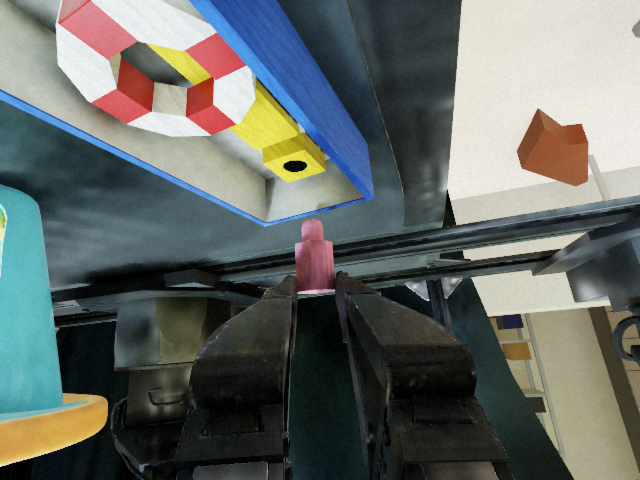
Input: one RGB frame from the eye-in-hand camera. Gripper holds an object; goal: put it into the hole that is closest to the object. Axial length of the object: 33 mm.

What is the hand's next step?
Tilt the object's back end 3 degrees toward the camera, pivoting on its leading end. Shift the object 6 mm left and 9 mm toward the camera. Then slide it straight in.
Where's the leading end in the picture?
x=311, y=221
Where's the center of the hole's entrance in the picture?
x=295, y=167
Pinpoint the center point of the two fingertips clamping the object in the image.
x=315, y=283
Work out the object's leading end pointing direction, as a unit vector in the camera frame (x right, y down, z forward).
[-0.07, -0.97, 0.25]
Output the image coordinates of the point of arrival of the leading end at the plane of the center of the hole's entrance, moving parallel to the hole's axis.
x=308, y=175
